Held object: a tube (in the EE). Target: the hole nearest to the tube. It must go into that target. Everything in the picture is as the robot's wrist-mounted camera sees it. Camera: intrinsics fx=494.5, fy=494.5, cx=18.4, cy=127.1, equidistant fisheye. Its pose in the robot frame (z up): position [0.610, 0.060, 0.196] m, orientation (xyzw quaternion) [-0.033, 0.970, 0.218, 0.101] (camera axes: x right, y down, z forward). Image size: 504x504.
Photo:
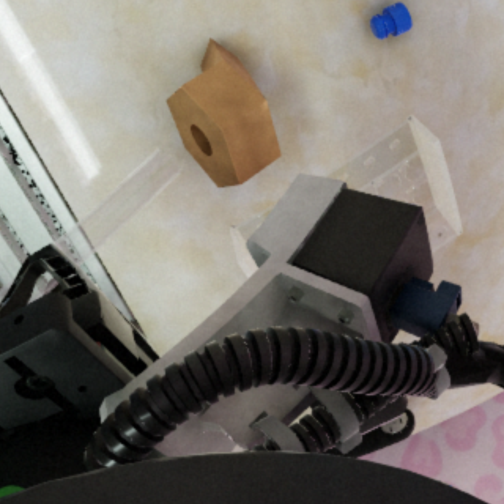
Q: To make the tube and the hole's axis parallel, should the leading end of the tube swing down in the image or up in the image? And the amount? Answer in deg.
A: Down, 11.0°
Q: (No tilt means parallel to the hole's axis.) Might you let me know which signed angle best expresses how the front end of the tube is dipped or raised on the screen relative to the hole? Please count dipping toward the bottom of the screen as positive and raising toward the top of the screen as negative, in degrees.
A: -11.0°
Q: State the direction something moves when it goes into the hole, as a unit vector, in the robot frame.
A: [-0.78, -0.46, -0.42]
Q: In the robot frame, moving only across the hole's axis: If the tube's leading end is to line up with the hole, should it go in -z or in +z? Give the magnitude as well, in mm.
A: +z, 2.7 mm
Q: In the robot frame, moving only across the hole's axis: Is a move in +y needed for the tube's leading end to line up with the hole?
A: No
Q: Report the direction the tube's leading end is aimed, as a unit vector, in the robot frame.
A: [-0.65, -0.57, -0.50]
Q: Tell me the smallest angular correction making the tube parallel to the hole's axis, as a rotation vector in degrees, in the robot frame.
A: [0, 7, -9]
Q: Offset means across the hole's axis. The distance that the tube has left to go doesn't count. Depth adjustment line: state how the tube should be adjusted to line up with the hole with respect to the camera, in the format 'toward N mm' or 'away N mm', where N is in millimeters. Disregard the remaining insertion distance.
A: toward 3.3 mm
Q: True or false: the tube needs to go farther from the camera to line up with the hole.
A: False
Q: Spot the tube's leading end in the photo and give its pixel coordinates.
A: [169, 160]
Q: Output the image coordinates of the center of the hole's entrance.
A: [201, 140]
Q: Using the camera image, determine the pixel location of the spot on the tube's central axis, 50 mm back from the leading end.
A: [85, 237]
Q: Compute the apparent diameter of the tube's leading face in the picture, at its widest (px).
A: 34 px
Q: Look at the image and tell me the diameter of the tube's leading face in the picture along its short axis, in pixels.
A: 9 px
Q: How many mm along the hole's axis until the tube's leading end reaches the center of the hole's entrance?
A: 16.8 mm
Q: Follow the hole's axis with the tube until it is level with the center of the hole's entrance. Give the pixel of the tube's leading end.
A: [199, 141]
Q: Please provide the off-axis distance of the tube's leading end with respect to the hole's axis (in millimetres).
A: 3.3 mm
